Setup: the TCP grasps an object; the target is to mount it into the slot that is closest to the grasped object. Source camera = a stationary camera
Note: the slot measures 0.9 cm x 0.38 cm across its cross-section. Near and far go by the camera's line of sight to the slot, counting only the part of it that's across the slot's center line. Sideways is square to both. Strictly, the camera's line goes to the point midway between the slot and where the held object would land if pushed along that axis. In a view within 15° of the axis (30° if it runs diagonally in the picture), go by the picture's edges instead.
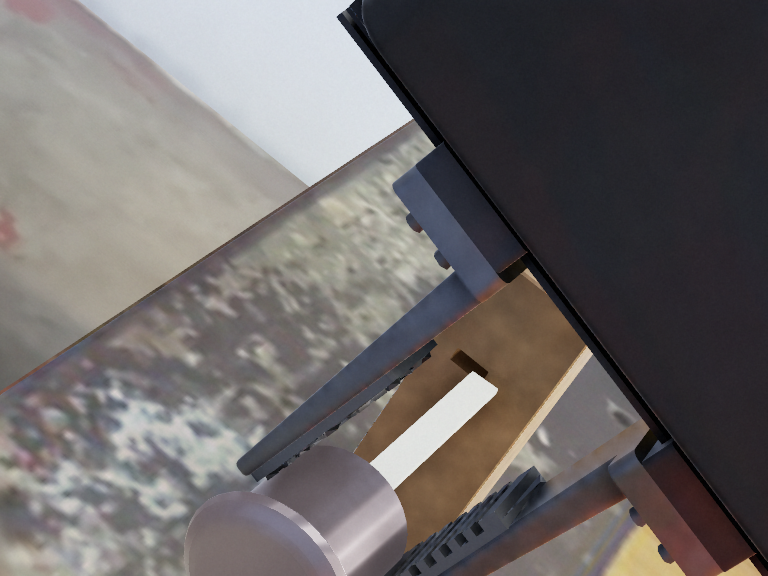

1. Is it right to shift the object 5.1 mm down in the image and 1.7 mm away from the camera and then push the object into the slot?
Not yet. That move goes the wrong way. Swing the object's back end 7° towards the camera, pivoting on its leading end. Roll it 6° clockwise, as seen from its back end. Move the object 5.1 mm up in the image and 1.7 mm away from the camera. Then guide it straight in.
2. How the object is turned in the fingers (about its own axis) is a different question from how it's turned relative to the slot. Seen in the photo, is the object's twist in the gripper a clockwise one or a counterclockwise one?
It's a counterclockwise twist.
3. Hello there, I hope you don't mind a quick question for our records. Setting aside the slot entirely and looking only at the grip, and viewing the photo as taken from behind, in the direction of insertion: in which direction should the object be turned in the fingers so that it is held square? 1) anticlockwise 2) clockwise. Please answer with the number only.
2
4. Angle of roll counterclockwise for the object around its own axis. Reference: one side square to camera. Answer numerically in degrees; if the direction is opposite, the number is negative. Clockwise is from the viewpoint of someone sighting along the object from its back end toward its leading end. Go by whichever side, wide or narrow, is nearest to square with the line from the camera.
16
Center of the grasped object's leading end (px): [484, 382]
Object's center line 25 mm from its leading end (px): [429, 432]
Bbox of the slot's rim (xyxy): [449, 347, 488, 383]
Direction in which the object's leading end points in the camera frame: [0.50, -0.39, 0.77]
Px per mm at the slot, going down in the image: 4.4
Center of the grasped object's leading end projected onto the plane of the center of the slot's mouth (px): [489, 377]
